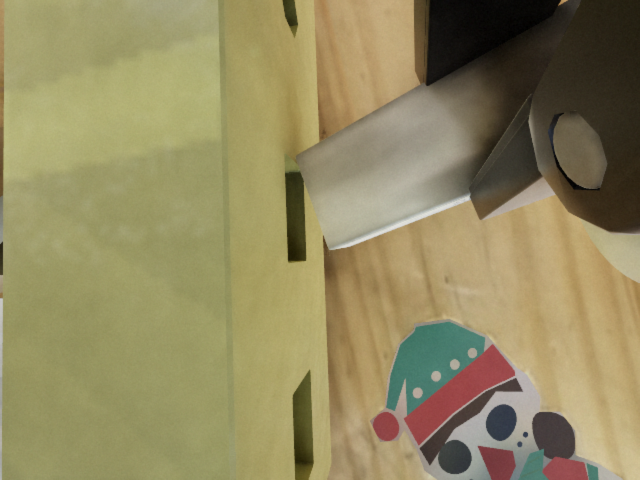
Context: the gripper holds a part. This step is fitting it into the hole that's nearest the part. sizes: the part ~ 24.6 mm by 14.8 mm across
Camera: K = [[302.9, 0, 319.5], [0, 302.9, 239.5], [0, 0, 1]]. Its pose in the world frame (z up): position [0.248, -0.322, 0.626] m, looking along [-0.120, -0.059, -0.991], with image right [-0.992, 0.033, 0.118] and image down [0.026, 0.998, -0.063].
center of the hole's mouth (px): [296, 211]
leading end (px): [323, 204]
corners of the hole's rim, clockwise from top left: [284, 151], [303, 169], [306, 260], [287, 263]
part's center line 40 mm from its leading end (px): [487, 127]
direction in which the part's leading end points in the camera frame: [-0.85, 0.35, 0.40]
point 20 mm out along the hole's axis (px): [374, 206]
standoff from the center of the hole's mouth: 6.8 mm
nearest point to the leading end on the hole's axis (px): [322, 209]
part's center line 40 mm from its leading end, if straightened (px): [492, 192]
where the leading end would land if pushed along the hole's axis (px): [297, 206]

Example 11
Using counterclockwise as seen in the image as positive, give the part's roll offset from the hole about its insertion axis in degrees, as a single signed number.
2

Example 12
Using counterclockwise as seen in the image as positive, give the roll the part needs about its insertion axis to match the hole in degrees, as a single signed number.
-2

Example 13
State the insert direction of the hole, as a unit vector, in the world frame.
[0.94, 0.00, -0.33]

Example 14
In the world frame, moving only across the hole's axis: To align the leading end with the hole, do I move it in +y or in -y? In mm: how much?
+y, 1.6 mm

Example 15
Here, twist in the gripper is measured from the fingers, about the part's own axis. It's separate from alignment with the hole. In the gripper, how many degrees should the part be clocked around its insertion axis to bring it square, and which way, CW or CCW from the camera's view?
4° CW

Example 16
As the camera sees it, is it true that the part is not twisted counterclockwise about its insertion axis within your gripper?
No

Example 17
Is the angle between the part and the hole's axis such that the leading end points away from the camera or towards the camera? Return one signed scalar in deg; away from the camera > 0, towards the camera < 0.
10

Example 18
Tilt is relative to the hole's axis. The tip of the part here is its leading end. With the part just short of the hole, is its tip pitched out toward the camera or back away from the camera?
Back away from the camera

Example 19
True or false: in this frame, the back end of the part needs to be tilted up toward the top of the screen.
False

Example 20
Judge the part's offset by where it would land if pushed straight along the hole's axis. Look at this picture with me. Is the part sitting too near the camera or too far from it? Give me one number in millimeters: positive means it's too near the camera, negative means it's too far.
-1.7 mm

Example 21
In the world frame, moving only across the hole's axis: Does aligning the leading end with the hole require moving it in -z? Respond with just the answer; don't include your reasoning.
no

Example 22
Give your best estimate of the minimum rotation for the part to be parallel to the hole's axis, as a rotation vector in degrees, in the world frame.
[-6, -13, -17]
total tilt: 22°
